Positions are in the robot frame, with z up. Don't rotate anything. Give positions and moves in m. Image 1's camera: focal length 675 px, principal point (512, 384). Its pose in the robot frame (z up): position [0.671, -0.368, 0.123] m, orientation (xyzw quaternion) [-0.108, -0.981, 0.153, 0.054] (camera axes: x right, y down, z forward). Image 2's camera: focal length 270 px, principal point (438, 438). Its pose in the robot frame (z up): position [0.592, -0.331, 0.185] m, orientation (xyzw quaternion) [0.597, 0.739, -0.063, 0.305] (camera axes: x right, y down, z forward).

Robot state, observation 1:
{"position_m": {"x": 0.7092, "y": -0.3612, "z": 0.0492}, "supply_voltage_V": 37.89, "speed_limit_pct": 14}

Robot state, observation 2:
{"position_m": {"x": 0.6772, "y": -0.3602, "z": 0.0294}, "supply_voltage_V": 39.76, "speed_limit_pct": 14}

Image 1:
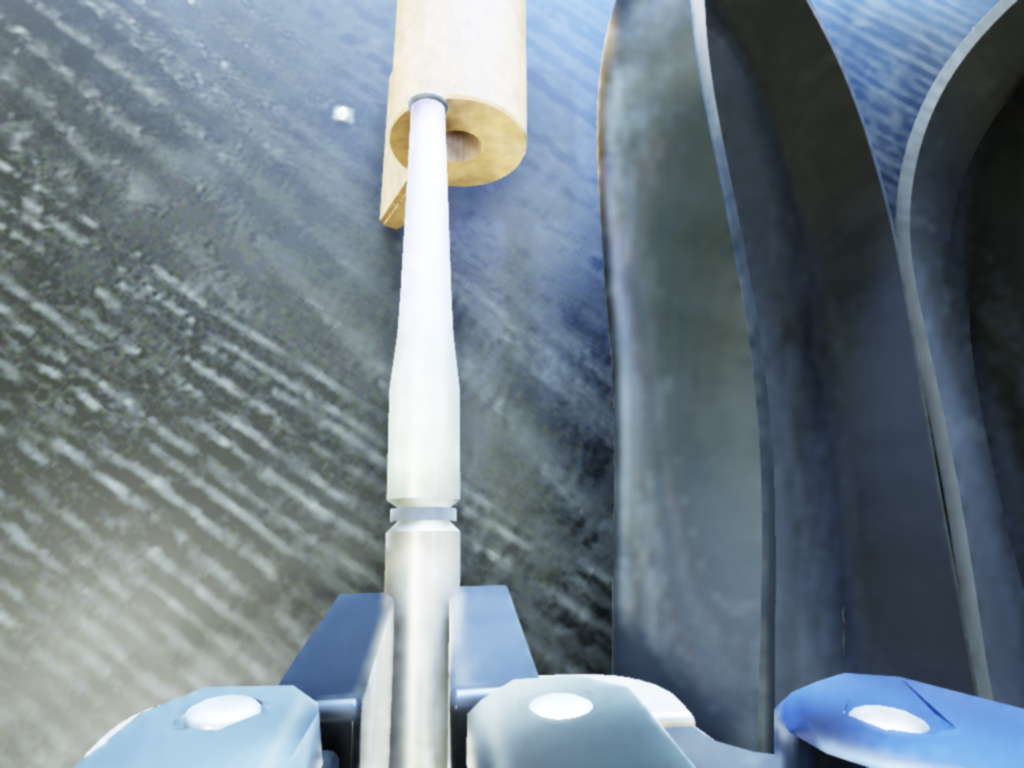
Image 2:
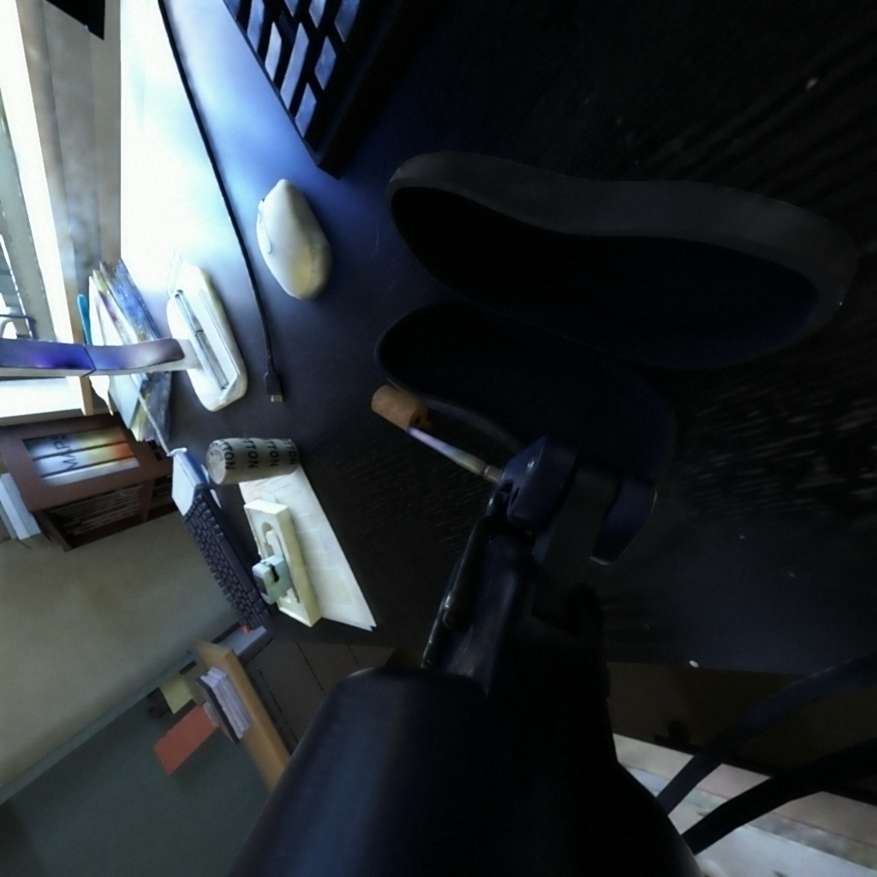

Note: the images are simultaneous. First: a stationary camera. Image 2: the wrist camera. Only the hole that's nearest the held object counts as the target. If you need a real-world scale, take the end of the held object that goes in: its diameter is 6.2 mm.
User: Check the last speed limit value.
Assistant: 14%
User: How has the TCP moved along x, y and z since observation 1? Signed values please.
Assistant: {"x": -0.0320, "y": 0.0010, "z": -0.0198}
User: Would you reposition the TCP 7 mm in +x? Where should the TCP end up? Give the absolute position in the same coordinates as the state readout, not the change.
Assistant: {"x": 0.6842, "y": -0.3602, "z": 0.0294}
